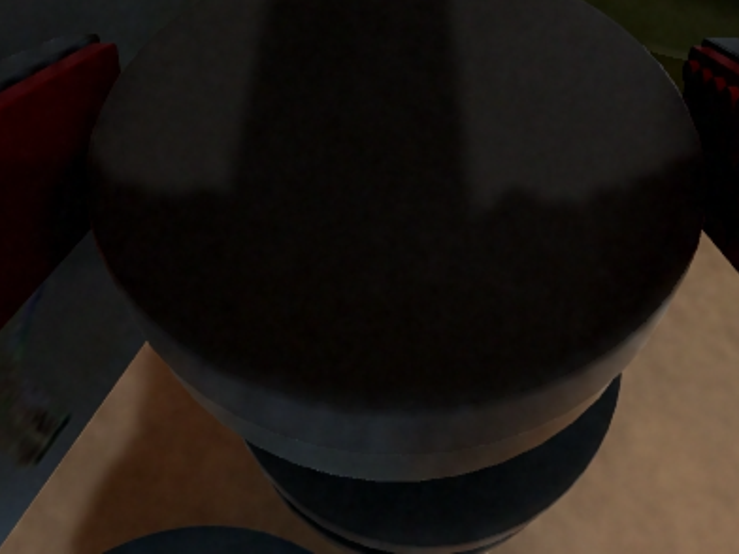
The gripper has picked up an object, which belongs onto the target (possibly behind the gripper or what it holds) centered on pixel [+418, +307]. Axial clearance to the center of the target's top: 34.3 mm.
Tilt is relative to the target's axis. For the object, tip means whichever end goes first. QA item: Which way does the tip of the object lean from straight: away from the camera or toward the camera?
The tip leans 8° toward the camera.

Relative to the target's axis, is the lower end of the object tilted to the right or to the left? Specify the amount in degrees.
1° right
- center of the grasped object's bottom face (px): (391, 219)
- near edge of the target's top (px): (401, 543)
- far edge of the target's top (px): (431, 143)
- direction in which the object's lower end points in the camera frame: [0.01, 0.72, 0.69]
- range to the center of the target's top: 14.1 cm
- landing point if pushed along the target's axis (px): (387, 305)
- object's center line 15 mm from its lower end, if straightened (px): (393, 167)
